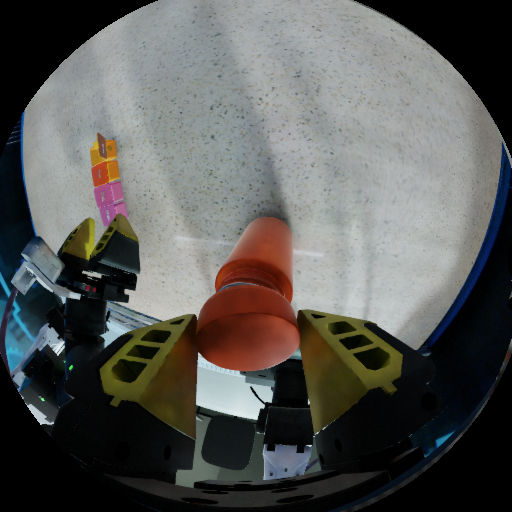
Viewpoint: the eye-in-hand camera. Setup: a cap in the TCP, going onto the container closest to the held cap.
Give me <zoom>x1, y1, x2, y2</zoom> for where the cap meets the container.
<zoom>180, 220, 330, 370</zoom>
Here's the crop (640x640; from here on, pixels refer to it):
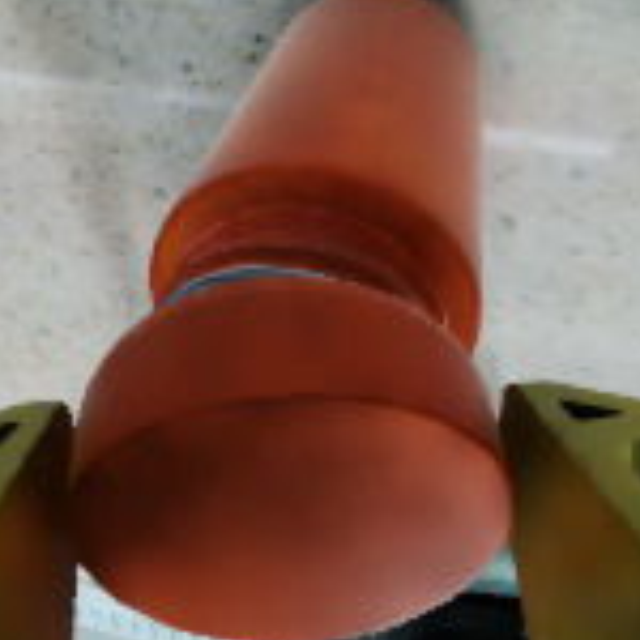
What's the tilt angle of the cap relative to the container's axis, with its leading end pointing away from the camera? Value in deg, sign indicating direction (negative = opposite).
3
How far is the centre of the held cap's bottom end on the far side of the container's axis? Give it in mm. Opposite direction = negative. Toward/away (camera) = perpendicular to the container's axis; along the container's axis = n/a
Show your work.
Leading end at (284, 430), container at (285, 392)
Gap along the axis ≈ 8.9 mm
Pushed straight on, it lands at (298, 382)
Its miss has a component of 13.5 px closer to the camera
Scale that way ≈ 4.99 px/mm
Offset = 13.5 / 4.99 = 2.7 mm
Answer: -2.7
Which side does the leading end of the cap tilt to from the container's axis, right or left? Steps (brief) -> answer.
Leading end at (284, 430)
10 mm back along its center line: (288, 492)
If it were straight, that would be at (267, 491)
The difference has a component of 21.0 px right
At about 8.53 px/mm, that's 21.0 / 8.53 = 2.5 mm
Its back end leans asin(2.5 / 10) = 14° that way, so its leading end points left
Answer: Left
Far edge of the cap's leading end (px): (254, 538)
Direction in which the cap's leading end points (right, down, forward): [-0.08, -0.48, 0.88]
